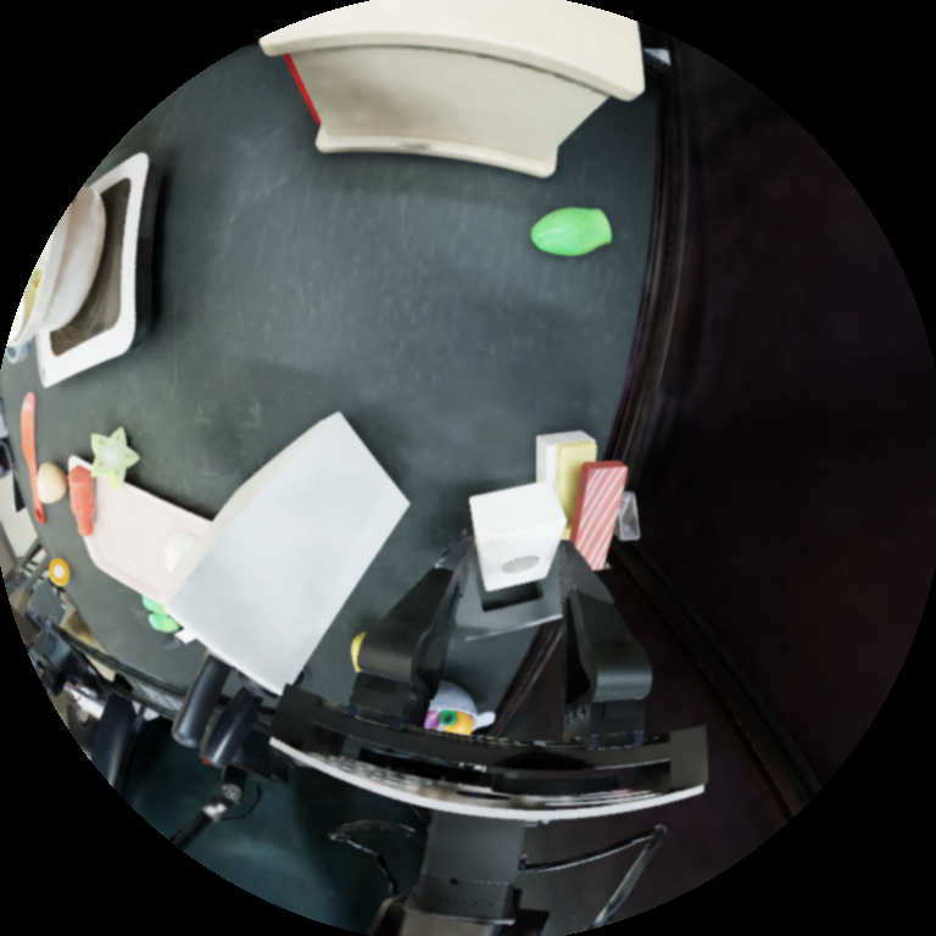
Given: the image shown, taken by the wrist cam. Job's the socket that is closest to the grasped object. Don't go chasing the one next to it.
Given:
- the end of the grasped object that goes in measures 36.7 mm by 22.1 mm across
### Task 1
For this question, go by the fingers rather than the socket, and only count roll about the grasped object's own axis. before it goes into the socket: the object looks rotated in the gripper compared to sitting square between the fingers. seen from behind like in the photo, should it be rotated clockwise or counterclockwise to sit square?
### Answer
clockwise
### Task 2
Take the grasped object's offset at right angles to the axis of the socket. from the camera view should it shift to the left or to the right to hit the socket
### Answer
to the left
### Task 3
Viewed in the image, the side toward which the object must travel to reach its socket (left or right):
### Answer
Left
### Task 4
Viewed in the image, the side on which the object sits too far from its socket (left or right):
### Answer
Right
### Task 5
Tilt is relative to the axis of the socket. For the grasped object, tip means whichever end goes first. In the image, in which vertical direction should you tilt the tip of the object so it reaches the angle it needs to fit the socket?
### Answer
Up
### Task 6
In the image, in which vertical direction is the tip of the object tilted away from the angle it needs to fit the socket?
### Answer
Down
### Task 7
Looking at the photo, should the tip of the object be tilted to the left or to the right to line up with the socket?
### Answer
To the left.
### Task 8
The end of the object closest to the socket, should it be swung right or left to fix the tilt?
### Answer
It should be swung left.
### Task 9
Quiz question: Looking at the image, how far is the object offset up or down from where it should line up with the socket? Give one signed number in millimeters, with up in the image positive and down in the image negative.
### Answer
+10 mm
